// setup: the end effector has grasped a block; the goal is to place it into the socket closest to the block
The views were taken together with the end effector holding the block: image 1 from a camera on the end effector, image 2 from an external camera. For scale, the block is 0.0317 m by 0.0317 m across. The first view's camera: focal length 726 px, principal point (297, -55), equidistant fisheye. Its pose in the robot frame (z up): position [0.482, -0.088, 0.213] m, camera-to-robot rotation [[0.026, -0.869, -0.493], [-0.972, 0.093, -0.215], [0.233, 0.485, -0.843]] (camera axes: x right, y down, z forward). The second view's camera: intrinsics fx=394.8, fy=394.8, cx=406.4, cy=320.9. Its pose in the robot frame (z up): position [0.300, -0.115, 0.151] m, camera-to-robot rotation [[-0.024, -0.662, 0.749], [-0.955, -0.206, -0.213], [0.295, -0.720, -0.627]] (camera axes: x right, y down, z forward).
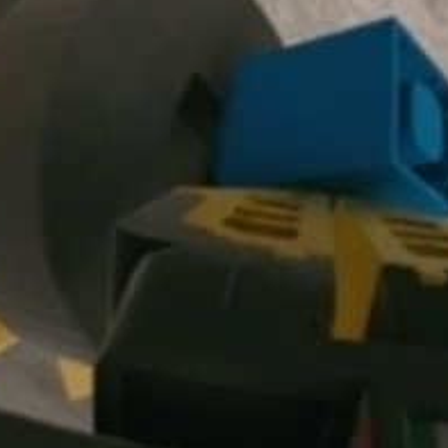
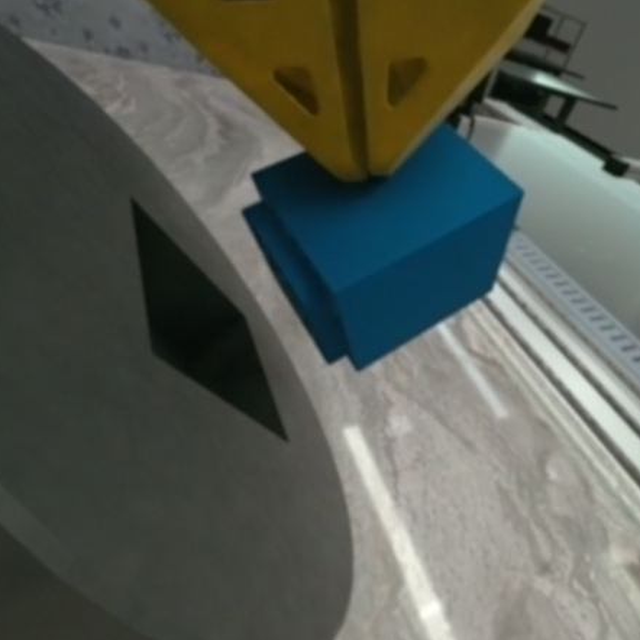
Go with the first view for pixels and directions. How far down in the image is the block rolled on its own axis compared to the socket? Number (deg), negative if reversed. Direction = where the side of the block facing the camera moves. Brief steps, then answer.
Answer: Across its leading end, its midline runs from (246, 209) to (260, 104)
Matched to the socket, that would run from (241, 205) to (265, 109)
So it's rolled about 9° down in the image
Answer: 9
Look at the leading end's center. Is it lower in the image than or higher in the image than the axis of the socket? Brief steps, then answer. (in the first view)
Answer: Leading end at (253, 155), socket at (207, 175)
Gap along the axis ≈ 13.5 mm
Pushed straight in, it lands at (206, 155)
Its miss has a component of 20.8 px up in the image
Scale that way ≈ 4.17 px/mm
Offset = 20.8 / 4.17 = 5.0 mm
Answer: Higher
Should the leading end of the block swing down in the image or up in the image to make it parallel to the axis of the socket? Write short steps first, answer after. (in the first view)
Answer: Leading end at (253, 155)
30 mm back along its center line: (371, 132)
If it were straight, that would be at (375, 153)
The difference has a component of 21.5 px up in the image
At about 4.79 px/mm, that's 21.5 / 4.79 = 4.5 mm
Its tail end leans asin(4.5 / 30) = 9° that way, so its leading end points down in the image
Answer: Up
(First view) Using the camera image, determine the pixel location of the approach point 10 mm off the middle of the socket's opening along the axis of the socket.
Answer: (242, 176)
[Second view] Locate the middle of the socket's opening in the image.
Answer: (215, 327)
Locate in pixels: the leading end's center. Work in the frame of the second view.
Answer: (287, 293)
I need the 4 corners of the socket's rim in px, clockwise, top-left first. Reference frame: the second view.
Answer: (129, 195), (245, 315), (289, 444), (151, 353)
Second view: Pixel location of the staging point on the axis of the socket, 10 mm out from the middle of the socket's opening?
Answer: (265, 300)
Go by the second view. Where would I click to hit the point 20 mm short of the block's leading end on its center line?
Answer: (373, 248)
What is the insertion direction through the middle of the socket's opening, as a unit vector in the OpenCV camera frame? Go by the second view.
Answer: [-0.86, 0.49, -0.12]
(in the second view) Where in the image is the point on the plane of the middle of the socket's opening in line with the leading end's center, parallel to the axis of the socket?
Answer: (224, 327)
